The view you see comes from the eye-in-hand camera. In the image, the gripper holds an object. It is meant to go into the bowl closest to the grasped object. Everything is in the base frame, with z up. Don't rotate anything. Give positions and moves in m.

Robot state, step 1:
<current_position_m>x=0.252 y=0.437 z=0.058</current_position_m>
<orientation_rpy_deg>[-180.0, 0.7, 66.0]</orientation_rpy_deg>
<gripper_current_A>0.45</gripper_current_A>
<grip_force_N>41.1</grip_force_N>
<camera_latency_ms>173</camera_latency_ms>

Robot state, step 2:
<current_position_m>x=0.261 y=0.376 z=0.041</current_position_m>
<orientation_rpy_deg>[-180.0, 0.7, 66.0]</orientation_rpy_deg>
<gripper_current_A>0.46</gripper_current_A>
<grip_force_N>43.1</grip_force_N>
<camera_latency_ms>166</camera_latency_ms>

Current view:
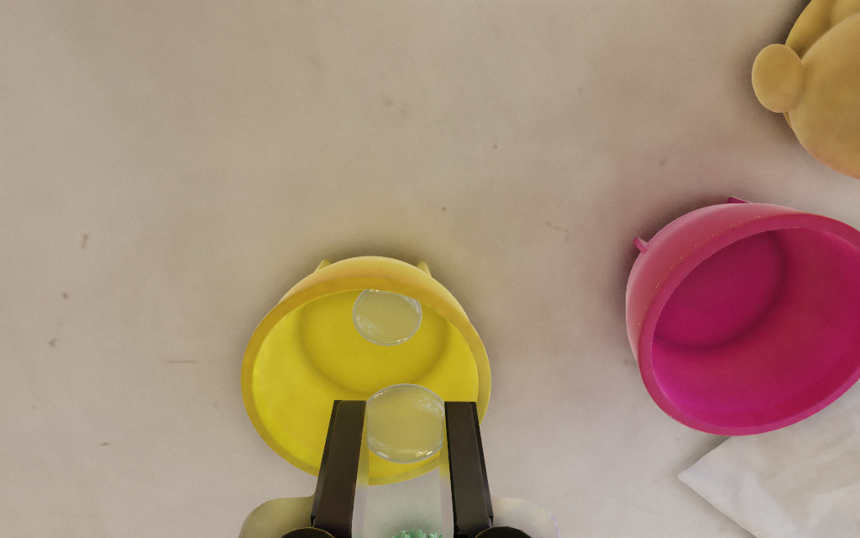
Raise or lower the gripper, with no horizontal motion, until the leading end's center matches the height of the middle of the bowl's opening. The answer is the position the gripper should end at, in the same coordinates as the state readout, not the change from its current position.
x=0.261 y=0.376 z=0.035
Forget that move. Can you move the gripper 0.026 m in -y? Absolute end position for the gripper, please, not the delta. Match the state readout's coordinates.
x=0.261 y=0.350 z=0.041
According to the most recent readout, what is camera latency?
166 ms
